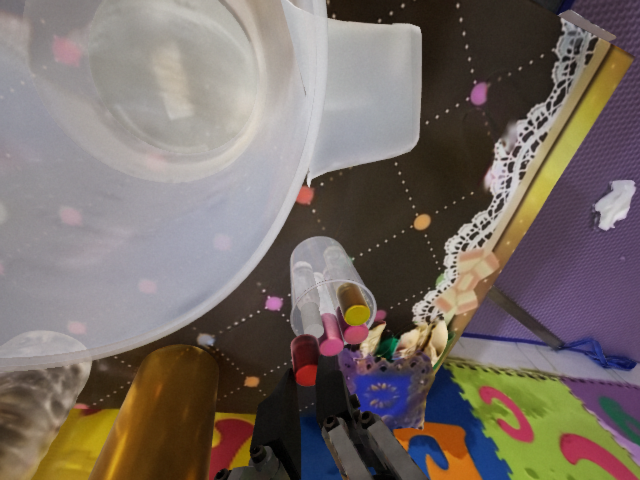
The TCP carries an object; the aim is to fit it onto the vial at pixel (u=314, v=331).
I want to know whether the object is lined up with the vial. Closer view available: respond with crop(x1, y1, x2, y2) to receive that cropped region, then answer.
crop(250, 290, 350, 390)
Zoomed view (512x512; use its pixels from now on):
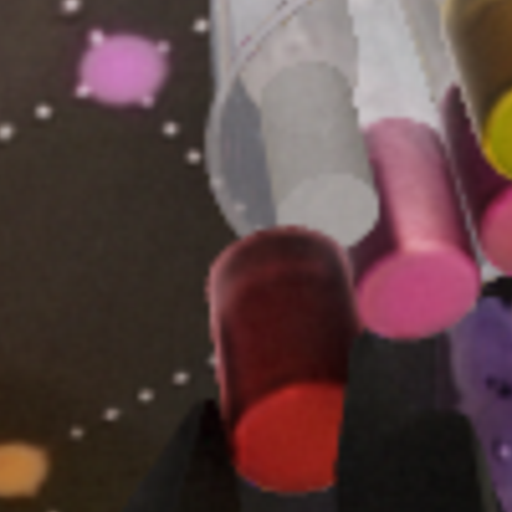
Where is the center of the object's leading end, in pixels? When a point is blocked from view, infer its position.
[279, 278]
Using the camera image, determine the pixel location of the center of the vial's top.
[328, 213]
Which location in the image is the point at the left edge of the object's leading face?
[208, 293]
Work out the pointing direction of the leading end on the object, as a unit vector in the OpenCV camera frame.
[-0.17, -0.46, 0.87]
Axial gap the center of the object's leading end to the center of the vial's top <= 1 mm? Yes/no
no
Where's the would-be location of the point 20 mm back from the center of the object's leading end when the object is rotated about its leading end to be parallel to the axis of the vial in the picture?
[300, 419]
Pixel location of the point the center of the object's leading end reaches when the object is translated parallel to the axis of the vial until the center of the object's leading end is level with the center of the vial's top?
[272, 238]
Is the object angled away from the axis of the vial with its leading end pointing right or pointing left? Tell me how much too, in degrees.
left, 1 degree
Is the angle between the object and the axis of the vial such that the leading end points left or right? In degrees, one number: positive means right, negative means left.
-1
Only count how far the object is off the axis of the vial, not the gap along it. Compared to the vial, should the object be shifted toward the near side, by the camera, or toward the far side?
Toward the near side, 2.2 mm.
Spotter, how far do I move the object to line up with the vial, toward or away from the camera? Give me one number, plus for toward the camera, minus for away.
+2.2 mm
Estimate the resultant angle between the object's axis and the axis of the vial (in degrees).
1 degree
